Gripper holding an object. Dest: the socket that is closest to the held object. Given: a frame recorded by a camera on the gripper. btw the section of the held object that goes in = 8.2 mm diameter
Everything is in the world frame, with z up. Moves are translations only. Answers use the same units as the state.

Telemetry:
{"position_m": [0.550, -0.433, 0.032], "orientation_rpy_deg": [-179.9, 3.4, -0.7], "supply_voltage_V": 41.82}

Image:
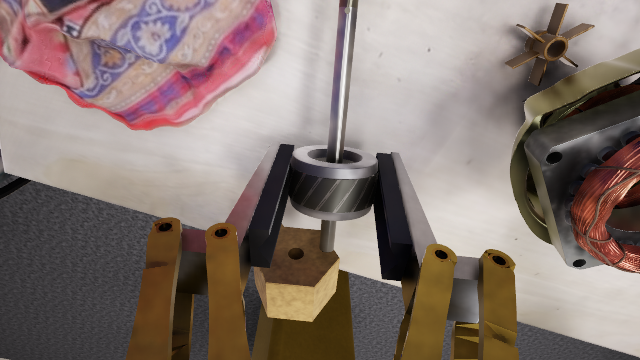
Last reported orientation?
[-179.9, 3.4, -0.7]

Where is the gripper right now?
[0.550, -0.433, 0.032]
